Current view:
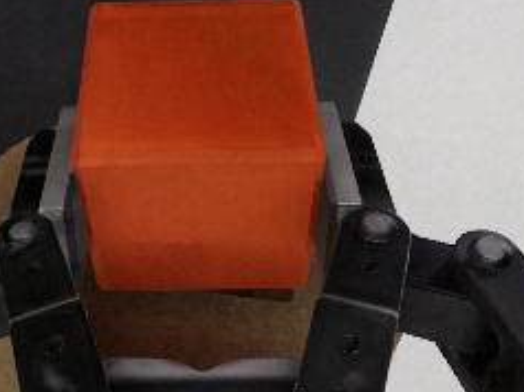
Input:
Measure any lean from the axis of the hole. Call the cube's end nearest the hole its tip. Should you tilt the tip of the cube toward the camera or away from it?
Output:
toward
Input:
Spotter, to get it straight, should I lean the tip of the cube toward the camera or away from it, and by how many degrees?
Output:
Toward the camera, 20°
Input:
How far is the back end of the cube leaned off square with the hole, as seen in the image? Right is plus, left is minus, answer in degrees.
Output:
-9°
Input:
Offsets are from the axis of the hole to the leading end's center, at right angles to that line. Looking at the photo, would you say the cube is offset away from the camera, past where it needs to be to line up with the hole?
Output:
No
